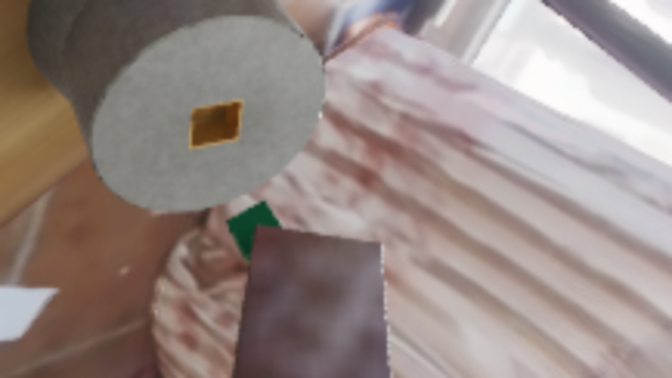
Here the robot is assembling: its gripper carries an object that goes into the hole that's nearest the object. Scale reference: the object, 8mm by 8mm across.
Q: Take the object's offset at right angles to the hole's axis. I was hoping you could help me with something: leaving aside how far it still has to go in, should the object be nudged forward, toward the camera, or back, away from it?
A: back
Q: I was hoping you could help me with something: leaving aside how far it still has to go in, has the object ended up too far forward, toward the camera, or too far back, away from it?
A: forward
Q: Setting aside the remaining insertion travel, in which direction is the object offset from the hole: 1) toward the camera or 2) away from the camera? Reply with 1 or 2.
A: 1
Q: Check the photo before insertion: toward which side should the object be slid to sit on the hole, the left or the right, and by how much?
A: The right, 3.3 mm
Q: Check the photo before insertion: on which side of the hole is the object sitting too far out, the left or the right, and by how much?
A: The left, 3.3 mm
